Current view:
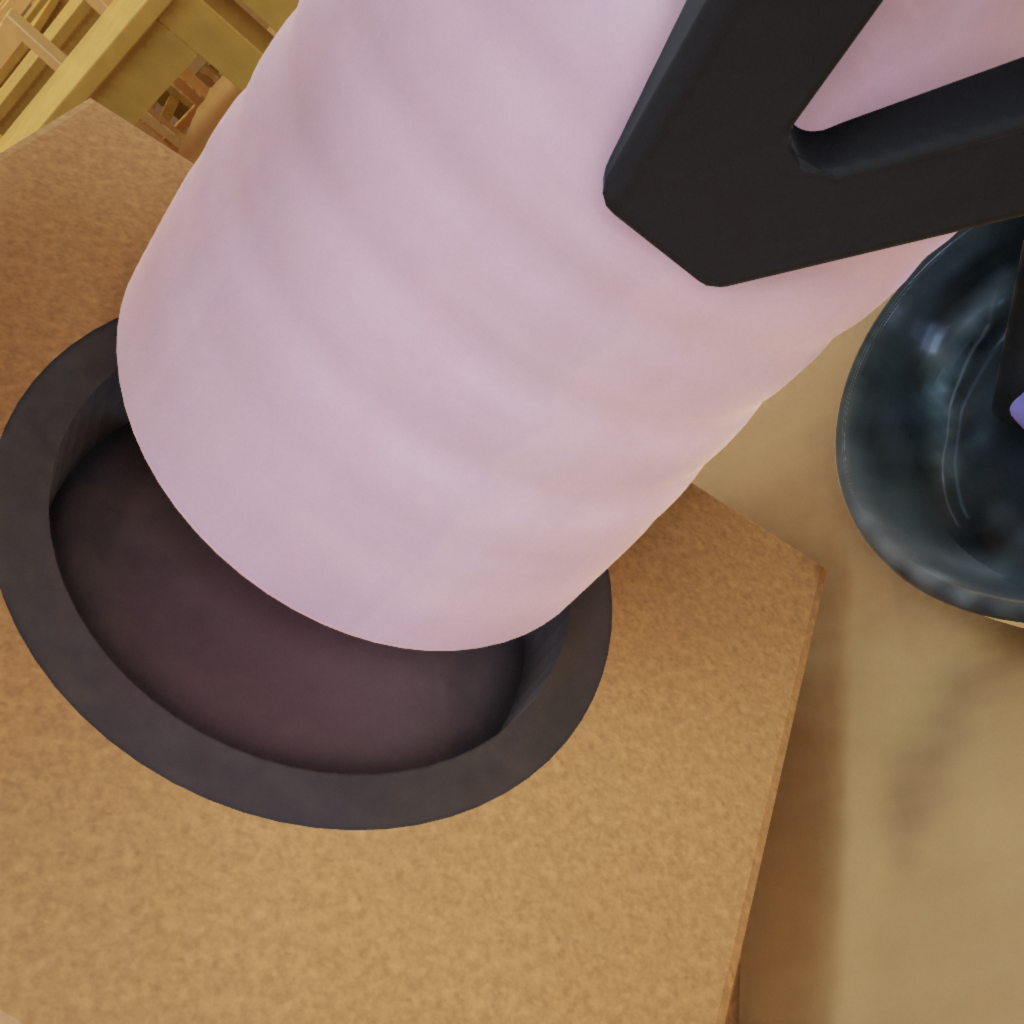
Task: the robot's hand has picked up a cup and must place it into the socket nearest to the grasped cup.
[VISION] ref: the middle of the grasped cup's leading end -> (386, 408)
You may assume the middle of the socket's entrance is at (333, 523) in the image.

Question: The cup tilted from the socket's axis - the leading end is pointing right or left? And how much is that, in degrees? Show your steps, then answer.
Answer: Leading end at (386, 408)
50 mm back along its center line: (580, 166)
If it were straight, that would be at (531, 131)
The difference has a component of 60.5 px right
At about 8.81 px/mm, that's 60.5 / 8.81 = 6.9 mm
Its back end leans asin(6.9 / 50) = 8° that way, so its leading end points left
Answer: Left, 8 degrees
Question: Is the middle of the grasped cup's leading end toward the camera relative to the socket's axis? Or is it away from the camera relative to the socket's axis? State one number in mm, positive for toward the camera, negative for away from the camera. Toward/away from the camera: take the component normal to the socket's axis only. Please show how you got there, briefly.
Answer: Leading end at (386, 408), socket at (333, 523)
Gap along the axis ≈ 14.6 mm
Pushed straight in, it lands at (355, 467)
Its miss has a component of 59.6 px away from the camera
Scale that way ≈ 5.02 px/mm
Offset = 59.6 / 5.02 = 11.9 mm
Answer: -11.9
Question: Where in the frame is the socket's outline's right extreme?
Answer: (564, 641)
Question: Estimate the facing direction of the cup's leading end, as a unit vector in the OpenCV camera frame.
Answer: [-0.52, 0.49, 0.70]
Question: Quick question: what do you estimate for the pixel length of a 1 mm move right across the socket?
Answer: 6.8
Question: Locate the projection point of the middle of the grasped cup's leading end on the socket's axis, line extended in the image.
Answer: (365, 464)
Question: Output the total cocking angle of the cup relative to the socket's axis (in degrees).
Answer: 8 degrees
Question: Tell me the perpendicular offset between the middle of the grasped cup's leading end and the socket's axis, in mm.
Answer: 11.9 mm
